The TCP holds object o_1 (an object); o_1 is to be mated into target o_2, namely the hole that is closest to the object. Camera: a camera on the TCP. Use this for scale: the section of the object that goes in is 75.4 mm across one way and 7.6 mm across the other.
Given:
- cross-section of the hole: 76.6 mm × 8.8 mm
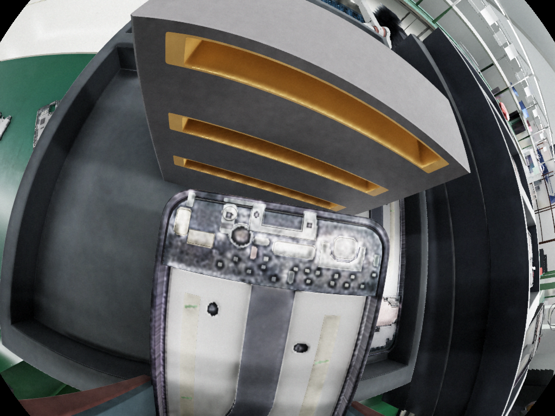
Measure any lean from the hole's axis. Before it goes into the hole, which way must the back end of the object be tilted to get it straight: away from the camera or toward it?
The back end must be tilted 9° toward the camera.
